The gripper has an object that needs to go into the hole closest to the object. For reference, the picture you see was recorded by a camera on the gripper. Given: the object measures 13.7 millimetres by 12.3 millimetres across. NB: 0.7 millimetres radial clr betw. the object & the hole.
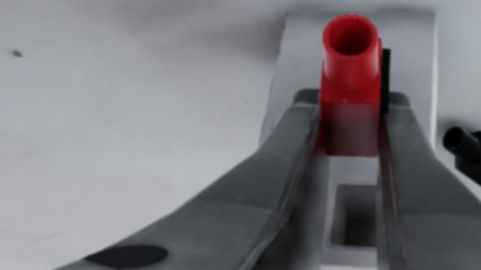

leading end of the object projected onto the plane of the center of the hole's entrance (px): (372,194)
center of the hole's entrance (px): (362,214)
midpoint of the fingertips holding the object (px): (358,79)
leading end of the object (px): (357,126)
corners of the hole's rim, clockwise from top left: (337,183), (393,186), (388,248), (329,244)
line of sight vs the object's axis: 26 deg
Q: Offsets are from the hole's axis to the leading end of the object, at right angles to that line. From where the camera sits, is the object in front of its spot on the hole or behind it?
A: behind
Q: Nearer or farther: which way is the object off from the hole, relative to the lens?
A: Farther
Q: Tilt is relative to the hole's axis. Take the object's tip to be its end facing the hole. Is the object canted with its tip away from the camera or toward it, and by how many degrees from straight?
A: Tip away from the camera, 5°
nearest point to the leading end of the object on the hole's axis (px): (345,148)
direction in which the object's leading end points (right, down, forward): [-0.01, 0.58, 0.81]
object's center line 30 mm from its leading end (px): (355,46)
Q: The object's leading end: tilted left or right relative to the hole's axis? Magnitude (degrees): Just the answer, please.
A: left, 4 deg
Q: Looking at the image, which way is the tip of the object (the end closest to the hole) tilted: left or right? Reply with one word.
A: left
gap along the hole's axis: 33 mm
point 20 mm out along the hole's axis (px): (352,176)
